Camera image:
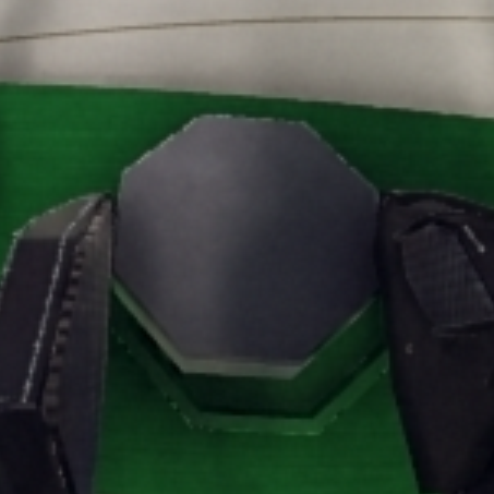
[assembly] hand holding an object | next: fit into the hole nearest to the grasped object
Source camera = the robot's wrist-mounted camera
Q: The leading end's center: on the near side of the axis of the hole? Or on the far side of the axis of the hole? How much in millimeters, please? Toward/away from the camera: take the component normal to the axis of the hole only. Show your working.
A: Leading end at (243, 255), hole at (264, 284)
Gap along the axis ≈ 4.7 mm
Pushed straight in, it lands at (242, 262)
Its miss has a component of 15.5 px to the far side
Scale that way ≈ 5.22 px/mm
Offset = 15.5 / 5.22 = 3.0 mm
Answer: far side, 3.0 mm
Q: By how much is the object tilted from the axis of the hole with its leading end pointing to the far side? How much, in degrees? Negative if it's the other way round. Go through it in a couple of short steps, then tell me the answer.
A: If it were straight, the object would be seen about 17° from end-on
It's seen about 22° from end-on
Its back end leans 22 - 17 = 5° to the far side, so its leading end points to the near side
Answer: -5
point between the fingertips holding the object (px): (247, 203)
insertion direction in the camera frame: [0.02, 0.36, 0.93]
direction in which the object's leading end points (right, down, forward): [-0.01, 0.45, 0.90]
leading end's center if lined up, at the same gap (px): (266, 278)
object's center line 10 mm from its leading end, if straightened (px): (247, 238)
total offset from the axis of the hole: 5.9 mm
